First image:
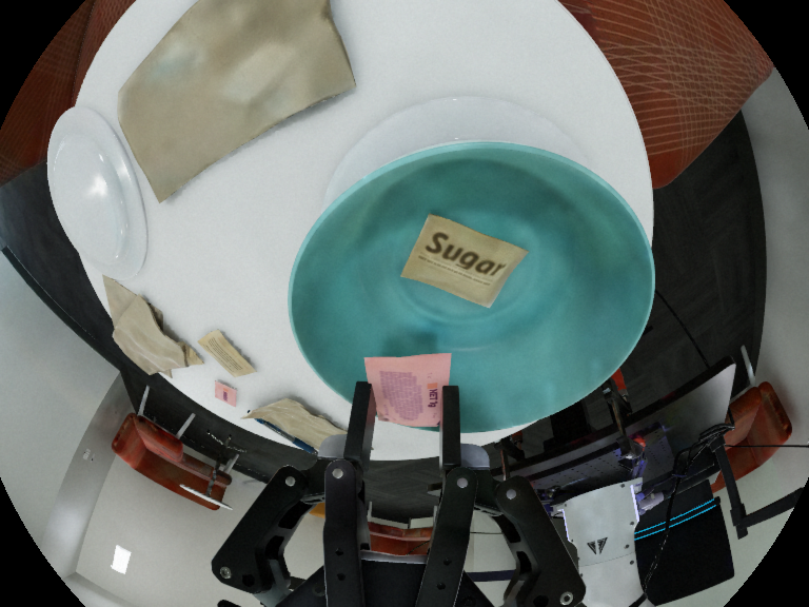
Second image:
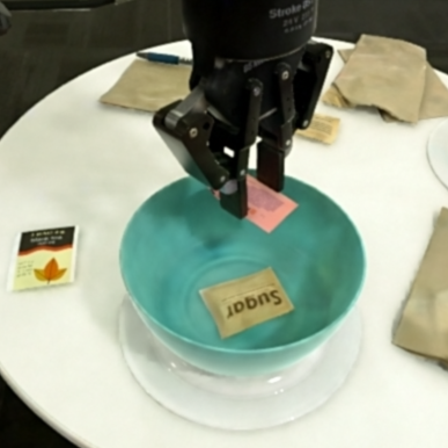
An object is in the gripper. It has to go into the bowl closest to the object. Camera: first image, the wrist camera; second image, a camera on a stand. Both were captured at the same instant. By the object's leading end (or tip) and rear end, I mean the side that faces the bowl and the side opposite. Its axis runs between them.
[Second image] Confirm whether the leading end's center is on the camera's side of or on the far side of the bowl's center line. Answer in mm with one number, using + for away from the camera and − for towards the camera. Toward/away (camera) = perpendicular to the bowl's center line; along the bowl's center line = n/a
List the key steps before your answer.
The second image: leading end at (253, 203), bowl at (243, 246)
The first image: leading end at (413, 389), bowl at (479, 349)
Let g be the gap along the axis, d the offset away from the second image's camera, and s the offset to the right in the second image
s ≈ 5.2 mm
In the second image it looks 31.4 mm out along the axis: 0.67 g + 0.74 d - 0.01 s = 31.4
In the first image it looks -32.0 mm across the axis (right is positive): -0.88 d - 0.47 s = -32.0
Solving: g = 9.8 mm, d = 33.6 mm
So: 33.6
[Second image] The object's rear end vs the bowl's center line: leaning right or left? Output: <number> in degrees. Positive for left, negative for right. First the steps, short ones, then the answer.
Leading end at (253, 203)
10 mm back along its center line: (253, 193)
If it were straight, that would be at (253, 193)
The difference has a component of 0.1 px left
At about 1.4 px/mm, that's 0.1 / 1.4 = 0.1 mm
Its rear end leans asin(0.1 / 10) = 1° that way, so its leading end points right
So: 1
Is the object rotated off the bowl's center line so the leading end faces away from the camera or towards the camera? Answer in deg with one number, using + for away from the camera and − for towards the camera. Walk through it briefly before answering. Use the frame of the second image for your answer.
Leading end at (253, 203)
10 mm back along its center line: (253, 193)
If it were straight, that would be at (253, 193)
The difference has a component of 0.1 px away from the camera
At about 0.95 px/mm, that's 0.1 / 0.95 = 0.1 mm
Its rear end leans asin(0.1 / 10) = 1° that way, so its leading end points towards the camera
So: -1
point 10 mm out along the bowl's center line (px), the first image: (481, 367)
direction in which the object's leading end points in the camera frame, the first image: [0.07, -0.66, 0.75]
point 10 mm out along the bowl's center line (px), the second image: (244, 236)
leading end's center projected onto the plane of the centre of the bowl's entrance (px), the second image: (252, 213)
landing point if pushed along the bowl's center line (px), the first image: (414, 372)
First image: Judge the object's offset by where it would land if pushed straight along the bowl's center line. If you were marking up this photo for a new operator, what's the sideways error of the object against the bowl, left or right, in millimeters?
Left, 30.0 mm
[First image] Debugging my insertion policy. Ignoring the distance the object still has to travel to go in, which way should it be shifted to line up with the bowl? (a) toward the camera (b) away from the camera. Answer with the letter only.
a
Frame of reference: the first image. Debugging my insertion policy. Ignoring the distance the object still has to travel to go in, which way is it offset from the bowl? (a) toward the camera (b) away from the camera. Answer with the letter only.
b
